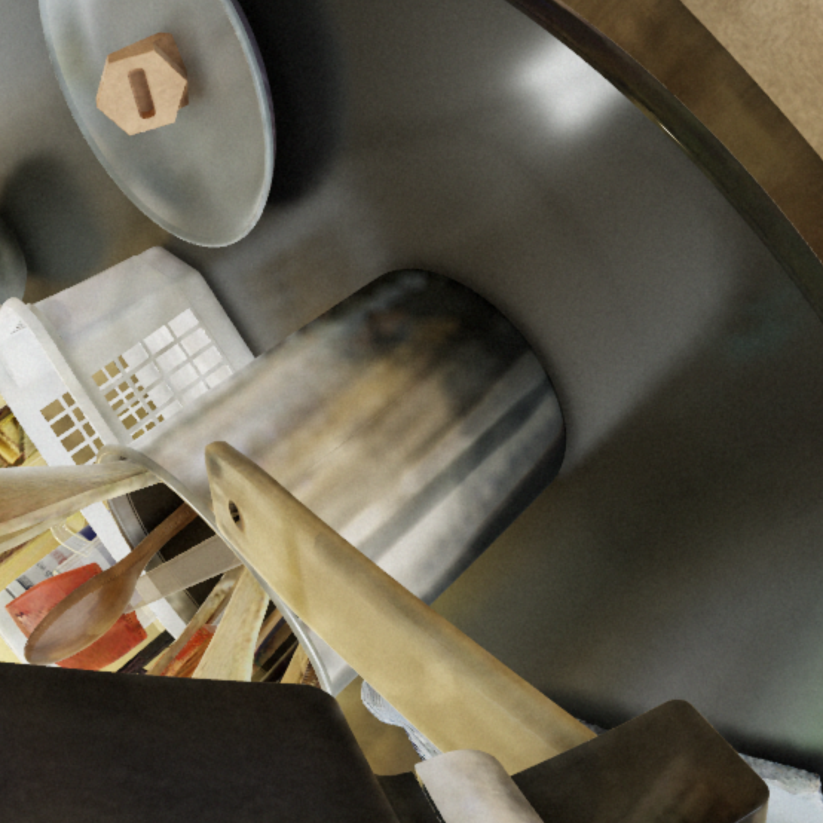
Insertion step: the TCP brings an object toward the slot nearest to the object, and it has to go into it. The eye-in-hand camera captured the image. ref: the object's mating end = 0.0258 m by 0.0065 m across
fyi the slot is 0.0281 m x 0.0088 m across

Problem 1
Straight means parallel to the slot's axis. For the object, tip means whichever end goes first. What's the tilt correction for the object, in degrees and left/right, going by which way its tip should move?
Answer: 16° right
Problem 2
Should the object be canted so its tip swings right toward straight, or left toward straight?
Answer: Right
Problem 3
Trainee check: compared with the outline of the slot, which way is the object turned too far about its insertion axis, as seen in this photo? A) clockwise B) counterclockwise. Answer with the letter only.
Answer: A
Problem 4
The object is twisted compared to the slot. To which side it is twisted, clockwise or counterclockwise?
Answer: Clockwise
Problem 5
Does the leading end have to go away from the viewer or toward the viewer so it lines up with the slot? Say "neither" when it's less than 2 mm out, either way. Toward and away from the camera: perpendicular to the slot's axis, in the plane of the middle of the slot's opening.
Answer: neither
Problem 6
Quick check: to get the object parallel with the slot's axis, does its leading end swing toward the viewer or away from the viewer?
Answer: toward
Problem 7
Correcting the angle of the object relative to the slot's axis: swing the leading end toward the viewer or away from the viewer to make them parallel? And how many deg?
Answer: toward, 17 degrees
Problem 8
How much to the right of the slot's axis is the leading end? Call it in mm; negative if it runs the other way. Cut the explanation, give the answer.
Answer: -0.1
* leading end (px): (218, 483)
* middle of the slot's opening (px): (141, 93)
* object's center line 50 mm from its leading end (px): (309, 574)
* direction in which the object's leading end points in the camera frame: [-0.49, -0.29, 0.82]
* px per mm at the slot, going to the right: 2.0
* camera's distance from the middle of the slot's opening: 47.4 cm
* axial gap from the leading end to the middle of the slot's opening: 282.4 mm
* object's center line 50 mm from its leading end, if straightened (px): (255, 645)
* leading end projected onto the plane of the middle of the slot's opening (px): (141, 92)
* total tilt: 23 degrees
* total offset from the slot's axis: 0.7 mm
